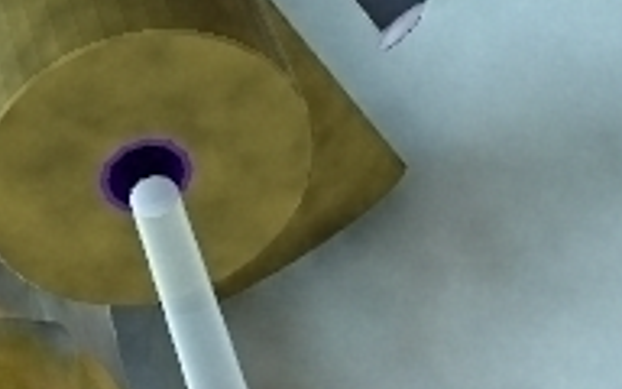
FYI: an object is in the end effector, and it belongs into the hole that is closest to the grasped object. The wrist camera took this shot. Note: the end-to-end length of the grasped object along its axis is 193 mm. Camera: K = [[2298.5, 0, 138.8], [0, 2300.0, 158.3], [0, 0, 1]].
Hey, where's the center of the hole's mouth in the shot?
(146, 176)

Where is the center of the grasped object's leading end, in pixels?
(154, 197)

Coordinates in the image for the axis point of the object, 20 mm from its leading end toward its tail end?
(185, 291)

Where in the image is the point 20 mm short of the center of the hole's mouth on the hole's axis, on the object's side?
(180, 282)

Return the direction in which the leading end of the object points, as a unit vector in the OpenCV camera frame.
[-0.17, -0.51, 0.84]

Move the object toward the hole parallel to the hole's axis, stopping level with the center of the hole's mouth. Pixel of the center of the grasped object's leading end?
(140, 154)

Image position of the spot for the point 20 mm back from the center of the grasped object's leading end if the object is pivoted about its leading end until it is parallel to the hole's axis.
(190, 307)

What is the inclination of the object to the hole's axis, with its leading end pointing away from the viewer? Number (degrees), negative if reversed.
+7

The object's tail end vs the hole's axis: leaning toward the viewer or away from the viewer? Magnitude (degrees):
7° toward

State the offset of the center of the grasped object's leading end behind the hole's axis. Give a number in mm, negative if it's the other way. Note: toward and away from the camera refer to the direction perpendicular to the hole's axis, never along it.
-3.6

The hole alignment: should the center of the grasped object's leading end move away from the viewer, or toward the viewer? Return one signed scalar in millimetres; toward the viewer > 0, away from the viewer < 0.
-3.6

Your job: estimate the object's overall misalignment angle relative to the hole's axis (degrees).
7
